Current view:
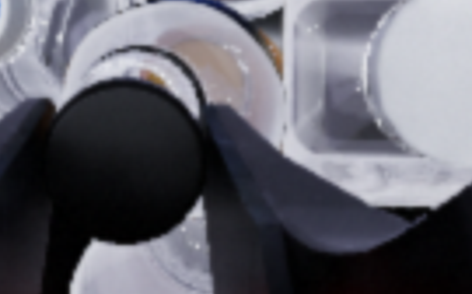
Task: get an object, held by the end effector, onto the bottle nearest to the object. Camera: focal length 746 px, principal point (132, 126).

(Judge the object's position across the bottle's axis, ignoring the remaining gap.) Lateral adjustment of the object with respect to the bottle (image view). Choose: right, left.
Left
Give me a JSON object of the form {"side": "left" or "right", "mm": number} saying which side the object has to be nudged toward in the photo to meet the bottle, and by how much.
{"side": "left", "mm": 3.2}
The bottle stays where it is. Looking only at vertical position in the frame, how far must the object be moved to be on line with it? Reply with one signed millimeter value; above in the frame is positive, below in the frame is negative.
+6.8 mm
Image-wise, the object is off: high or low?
Low
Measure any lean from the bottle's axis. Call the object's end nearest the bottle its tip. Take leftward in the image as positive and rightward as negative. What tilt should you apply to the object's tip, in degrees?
-11.7°
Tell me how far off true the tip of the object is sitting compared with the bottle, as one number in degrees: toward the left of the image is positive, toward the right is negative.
11.7°
